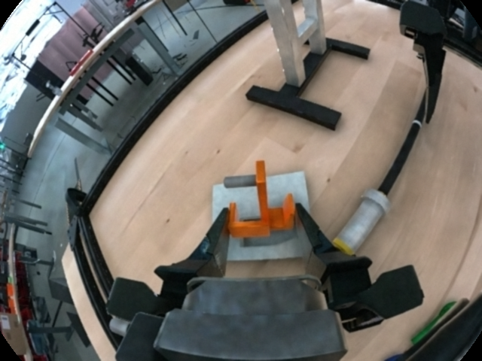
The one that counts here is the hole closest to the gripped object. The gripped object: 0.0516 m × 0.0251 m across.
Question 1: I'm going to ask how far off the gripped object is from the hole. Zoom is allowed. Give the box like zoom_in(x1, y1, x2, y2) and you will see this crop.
zoom_in(200, 140, 330, 270)
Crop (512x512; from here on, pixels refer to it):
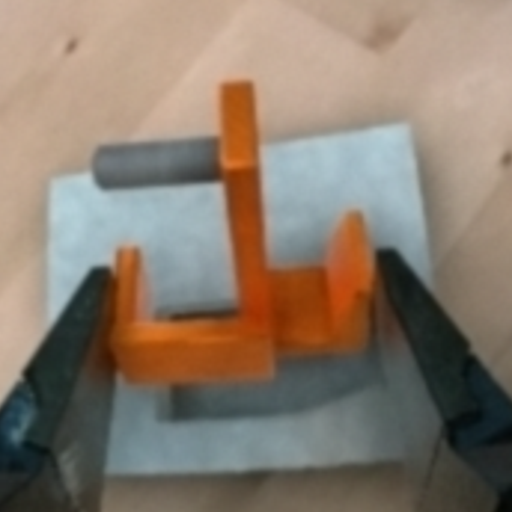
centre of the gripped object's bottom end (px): [244, 330]
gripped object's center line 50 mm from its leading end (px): [226, 177]
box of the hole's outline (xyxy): [154, 282, 389, 421]
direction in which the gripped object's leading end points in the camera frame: [0.14, 0.69, 0.71]

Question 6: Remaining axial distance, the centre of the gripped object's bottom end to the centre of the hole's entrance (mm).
Hard to tell from nearly end-on: probably 3 to 21 mm. A look from the side would help.
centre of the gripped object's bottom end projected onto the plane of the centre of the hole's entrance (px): [254, 336]

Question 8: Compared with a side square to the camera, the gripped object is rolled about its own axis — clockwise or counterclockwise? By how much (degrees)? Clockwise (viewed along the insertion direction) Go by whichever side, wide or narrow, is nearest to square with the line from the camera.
clockwise, 4°

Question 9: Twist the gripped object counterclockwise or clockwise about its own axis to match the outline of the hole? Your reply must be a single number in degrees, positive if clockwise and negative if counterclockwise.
2

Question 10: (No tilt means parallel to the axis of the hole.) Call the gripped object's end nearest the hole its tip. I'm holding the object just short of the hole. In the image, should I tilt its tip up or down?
Up

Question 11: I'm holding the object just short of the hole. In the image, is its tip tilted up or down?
Down

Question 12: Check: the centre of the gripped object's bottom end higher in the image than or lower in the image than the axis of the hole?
higher

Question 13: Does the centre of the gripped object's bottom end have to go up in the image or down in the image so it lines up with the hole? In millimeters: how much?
down, 4.5 mm

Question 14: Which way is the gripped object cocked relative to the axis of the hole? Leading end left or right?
left

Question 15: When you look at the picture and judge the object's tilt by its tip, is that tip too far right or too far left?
The tip is too far left.

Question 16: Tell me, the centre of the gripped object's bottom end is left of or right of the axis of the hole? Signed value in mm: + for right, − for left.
-3.0

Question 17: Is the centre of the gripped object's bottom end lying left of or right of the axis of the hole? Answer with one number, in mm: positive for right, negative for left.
-3.0
